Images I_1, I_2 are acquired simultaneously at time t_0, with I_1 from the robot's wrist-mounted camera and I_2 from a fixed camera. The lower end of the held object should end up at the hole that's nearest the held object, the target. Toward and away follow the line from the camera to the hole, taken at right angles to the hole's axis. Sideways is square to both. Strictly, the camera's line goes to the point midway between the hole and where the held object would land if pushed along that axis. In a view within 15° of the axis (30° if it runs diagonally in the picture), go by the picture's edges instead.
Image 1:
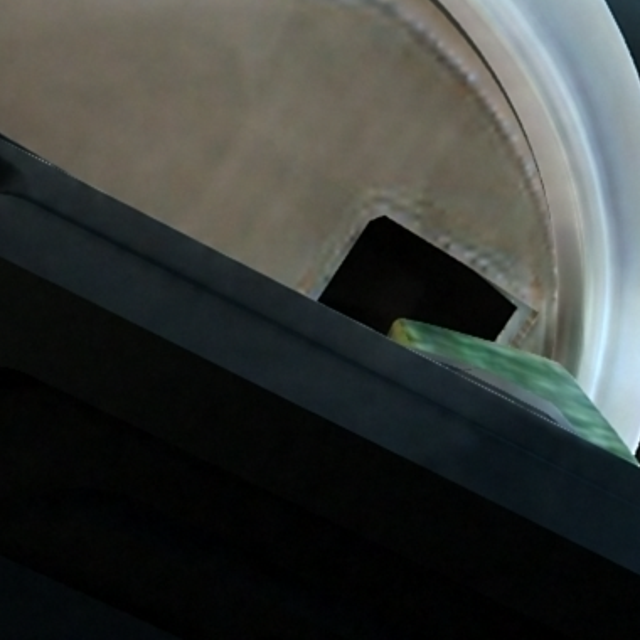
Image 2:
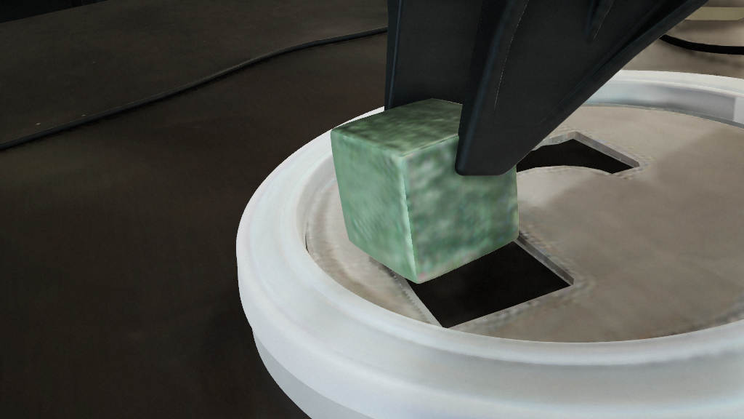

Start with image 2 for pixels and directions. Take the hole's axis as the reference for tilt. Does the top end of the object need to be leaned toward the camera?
Yes

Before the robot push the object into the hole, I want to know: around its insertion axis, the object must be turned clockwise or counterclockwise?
Clockwise

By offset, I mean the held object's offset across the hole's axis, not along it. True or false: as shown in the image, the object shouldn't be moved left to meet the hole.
True

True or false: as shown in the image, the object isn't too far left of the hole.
False
